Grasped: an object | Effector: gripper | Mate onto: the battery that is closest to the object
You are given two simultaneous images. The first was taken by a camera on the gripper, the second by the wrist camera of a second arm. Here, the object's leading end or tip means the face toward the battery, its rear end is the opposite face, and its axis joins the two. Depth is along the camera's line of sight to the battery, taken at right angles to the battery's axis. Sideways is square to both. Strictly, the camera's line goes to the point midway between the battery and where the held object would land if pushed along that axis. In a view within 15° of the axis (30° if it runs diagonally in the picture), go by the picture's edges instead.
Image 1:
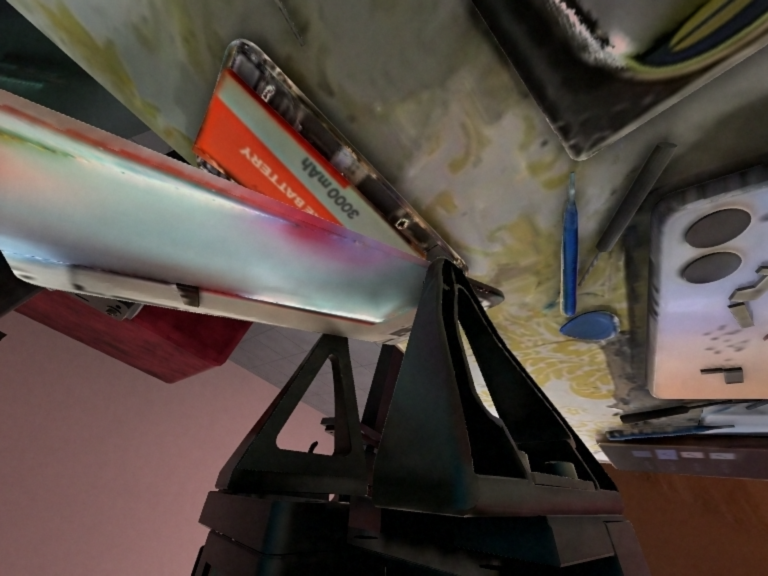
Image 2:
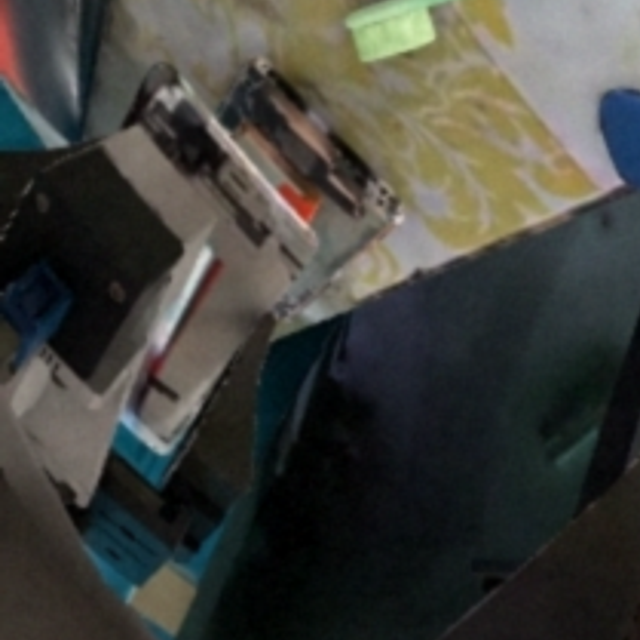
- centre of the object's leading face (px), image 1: [319, 284]
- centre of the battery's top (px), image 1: [315, 207]
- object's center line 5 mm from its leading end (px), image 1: [319, 295]
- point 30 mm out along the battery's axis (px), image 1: [289, 240]
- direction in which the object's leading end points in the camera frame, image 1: [-0.10, -0.87, 0.48]
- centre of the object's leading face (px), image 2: [152, 285]
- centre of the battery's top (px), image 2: [245, 232]
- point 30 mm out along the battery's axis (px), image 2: [206, 285]
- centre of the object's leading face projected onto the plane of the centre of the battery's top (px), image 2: [228, 189]
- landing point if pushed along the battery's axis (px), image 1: [358, 215]

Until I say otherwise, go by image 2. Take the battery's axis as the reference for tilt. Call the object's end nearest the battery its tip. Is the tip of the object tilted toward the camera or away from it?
away

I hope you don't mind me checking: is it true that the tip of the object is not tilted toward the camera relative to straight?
Yes

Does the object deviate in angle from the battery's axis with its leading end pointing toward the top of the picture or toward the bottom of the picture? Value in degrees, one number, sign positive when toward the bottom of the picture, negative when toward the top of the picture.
3

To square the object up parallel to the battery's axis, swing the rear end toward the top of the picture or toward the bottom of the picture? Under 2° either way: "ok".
down

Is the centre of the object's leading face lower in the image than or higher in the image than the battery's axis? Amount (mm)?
higher, 16 mm

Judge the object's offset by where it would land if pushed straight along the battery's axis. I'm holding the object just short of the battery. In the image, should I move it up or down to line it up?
down

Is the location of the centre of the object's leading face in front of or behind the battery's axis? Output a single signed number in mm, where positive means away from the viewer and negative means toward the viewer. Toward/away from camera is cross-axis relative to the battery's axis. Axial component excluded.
-18

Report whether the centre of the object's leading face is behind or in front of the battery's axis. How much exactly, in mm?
in front, 18 mm
